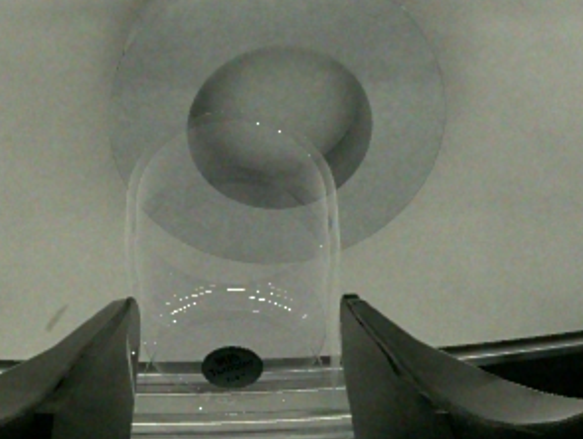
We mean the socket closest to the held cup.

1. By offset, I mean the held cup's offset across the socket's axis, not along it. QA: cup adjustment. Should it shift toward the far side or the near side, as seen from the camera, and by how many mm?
Near side, 4.0 mm
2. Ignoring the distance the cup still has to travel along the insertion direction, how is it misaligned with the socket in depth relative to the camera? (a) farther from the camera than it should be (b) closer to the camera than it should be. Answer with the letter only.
a
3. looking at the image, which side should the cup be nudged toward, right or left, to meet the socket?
right
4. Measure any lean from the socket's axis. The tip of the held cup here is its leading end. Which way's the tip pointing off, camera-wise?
Away from the camera.
